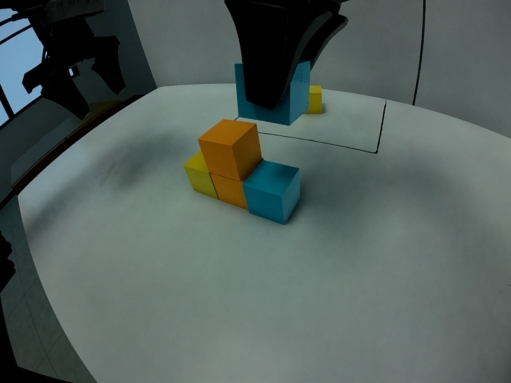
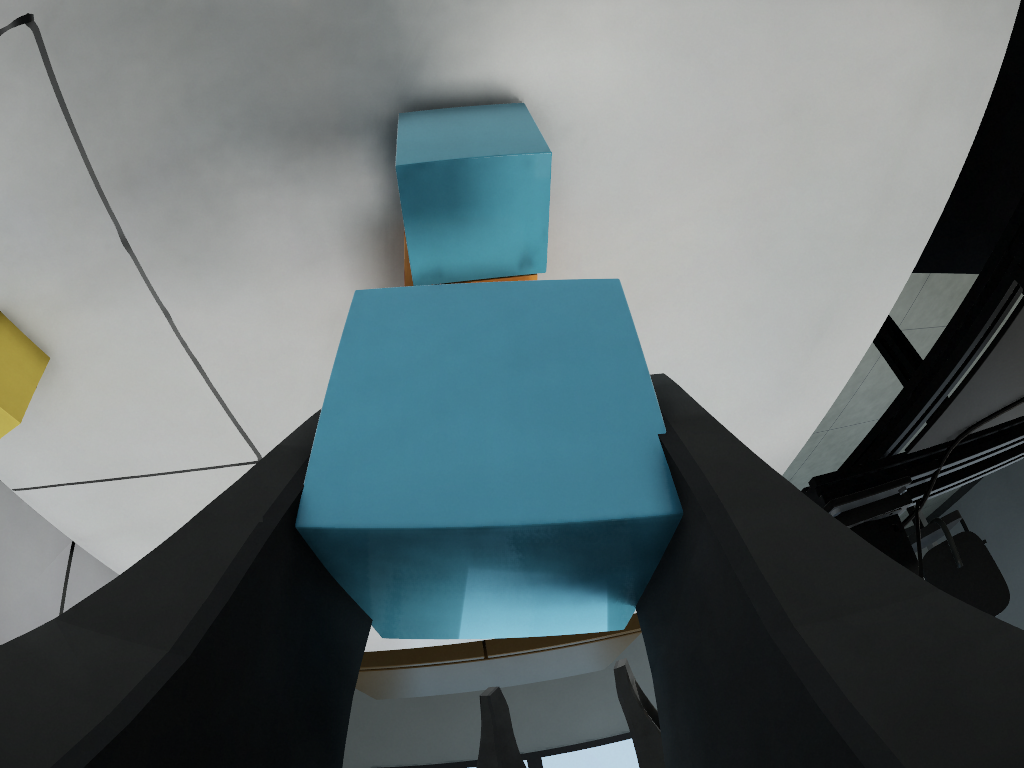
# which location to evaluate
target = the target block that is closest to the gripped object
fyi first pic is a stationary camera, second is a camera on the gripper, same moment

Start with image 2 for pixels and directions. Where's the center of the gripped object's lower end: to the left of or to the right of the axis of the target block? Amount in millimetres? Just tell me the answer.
Left, 3.1 mm

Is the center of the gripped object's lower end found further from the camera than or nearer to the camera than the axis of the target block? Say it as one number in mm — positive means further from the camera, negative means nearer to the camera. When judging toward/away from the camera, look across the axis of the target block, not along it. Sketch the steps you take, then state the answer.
Image 2: leading end at (492, 375), target block at (477, 222)
Image 1: leading end at (275, 112), target block at (271, 176)
Let g be the gap along the axis, d the offset away from image 2's camera, and s the offset to the right in image 2
s ≈ -3.1 mm
In image 2 it looks 26.0 mm out along the axis: 0.54 g + 0.84 d + 0.02 s = 26.0
In image 1 it looks 47.5 mm out along the axis: 0.76 g + 0.28 d - 0.58 s = 47.5
Solving: g = 63.8 mm, d = -10.0 mm
=> -10.0

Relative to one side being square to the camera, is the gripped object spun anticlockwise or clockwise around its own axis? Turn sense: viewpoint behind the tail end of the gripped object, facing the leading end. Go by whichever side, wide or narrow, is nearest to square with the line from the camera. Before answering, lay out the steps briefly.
Across its leading end, its midline runs from (379, 380) to (606, 371)
Square to the camera, that would run from (378, 377) to (606, 373)
So it's rolled about 2° anticlockwise
=> Anticlockwise

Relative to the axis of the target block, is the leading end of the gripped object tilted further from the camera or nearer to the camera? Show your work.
Leading end at (492, 375)
30 mm back along its center line: (495, 531)
If it were straight, that would be at (521, 534)
The difference has a component of 5.6 px nearer to the camera
At about 2.91 px/mm, that's 5.6 / 2.91 = 1.9 mm
Its tail end leans asin(1.9 / 30) = 4° that way, so its leading end points further from the camera
=> Further

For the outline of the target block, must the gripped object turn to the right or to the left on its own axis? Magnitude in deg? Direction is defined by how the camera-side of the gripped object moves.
Right, 1 degree

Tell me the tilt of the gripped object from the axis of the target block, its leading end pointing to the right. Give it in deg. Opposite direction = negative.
6

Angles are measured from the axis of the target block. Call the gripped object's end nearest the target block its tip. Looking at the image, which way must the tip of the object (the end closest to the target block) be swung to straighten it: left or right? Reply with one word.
left

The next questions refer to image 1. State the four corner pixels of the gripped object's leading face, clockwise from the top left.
(238, 117), (264, 102), (308, 109), (289, 126)

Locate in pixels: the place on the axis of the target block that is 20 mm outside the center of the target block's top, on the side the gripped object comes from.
(268, 158)

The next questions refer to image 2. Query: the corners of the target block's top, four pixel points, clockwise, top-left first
(394, 165), (553, 151), (547, 273), (412, 288)

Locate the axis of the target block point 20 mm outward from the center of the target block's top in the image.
(486, 265)

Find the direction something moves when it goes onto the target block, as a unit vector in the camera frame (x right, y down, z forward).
[-0.16, -0.75, 0.64]

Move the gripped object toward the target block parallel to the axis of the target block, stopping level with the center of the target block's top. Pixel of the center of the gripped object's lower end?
(460, 196)

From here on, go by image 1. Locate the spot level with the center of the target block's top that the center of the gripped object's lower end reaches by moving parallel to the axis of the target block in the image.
(281, 175)
